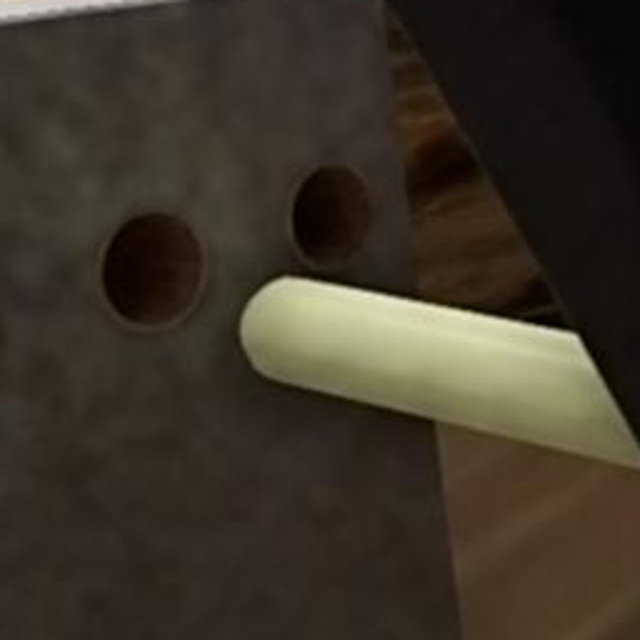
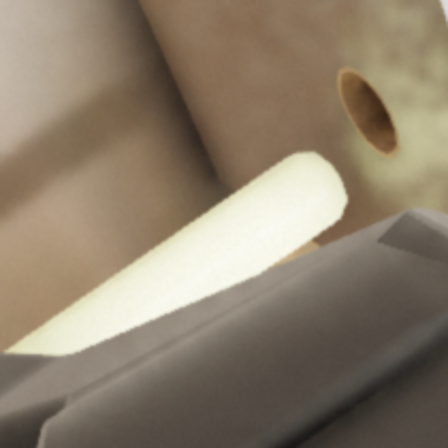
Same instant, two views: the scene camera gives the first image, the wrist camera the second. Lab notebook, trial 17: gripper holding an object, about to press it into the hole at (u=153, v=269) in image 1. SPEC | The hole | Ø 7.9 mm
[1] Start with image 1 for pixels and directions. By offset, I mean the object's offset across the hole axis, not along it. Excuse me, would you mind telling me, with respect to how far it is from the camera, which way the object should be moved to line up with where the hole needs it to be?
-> Nearer the camera
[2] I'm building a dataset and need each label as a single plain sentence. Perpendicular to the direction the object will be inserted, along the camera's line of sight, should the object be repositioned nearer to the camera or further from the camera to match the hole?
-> It should be repositioned nearer to the camera.
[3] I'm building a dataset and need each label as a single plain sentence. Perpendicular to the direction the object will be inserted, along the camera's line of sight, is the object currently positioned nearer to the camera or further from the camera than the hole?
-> It is positioned further from the camera.
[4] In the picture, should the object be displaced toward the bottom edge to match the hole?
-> No
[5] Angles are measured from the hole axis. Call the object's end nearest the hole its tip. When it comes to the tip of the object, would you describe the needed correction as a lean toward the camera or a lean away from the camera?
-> Away
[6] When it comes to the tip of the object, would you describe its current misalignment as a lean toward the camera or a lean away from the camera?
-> Toward
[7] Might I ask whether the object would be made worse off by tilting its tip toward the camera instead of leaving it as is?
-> Yes
